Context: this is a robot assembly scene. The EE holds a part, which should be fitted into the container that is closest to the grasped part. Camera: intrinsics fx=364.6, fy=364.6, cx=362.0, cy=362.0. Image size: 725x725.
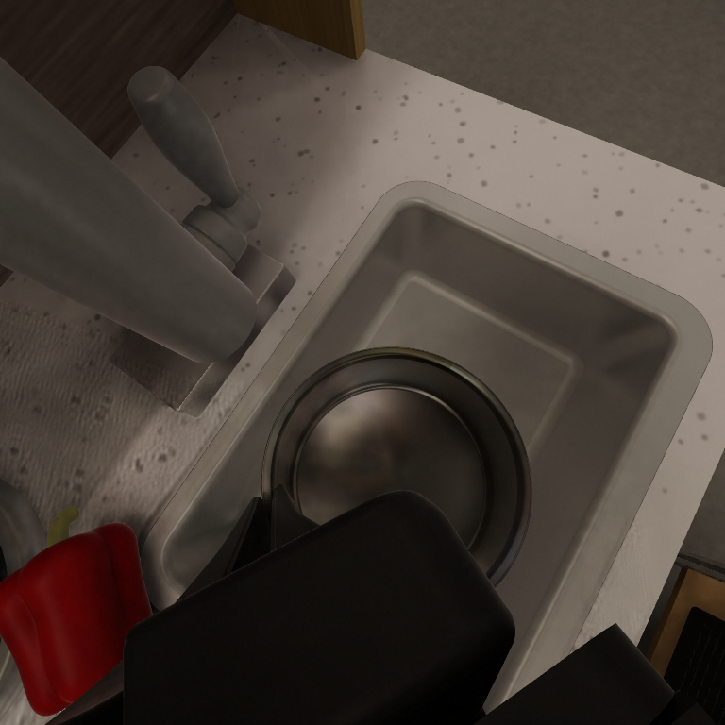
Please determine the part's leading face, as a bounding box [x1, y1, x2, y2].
[292, 384, 489, 590]
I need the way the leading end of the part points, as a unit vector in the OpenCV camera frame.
[0.00, 0.41, 0.91]
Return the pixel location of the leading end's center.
x=390, y=476
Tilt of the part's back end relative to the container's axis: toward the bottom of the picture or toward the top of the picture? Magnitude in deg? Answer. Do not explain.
10 deg up
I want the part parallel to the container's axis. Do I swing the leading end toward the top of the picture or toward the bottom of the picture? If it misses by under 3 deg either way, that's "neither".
up
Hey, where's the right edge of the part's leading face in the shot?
x=488, y=478
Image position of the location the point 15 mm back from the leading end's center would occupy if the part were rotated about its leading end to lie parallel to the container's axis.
x=389, y=478
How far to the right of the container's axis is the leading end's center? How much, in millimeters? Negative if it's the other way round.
-14.0
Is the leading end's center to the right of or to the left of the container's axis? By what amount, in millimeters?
14.0 mm left
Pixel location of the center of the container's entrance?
x=420, y=445
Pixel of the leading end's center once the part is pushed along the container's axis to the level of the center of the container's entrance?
x=391, y=474
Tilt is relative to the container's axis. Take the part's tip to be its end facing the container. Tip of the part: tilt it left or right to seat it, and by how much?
Right by 6°
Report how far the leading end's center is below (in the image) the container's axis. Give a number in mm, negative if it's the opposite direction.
13.4
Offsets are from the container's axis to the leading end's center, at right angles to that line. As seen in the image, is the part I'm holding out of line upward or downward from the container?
downward
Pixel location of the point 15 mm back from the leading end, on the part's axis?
x=393, y=471
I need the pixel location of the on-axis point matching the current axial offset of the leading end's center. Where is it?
x=421, y=444
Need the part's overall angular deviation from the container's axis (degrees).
12
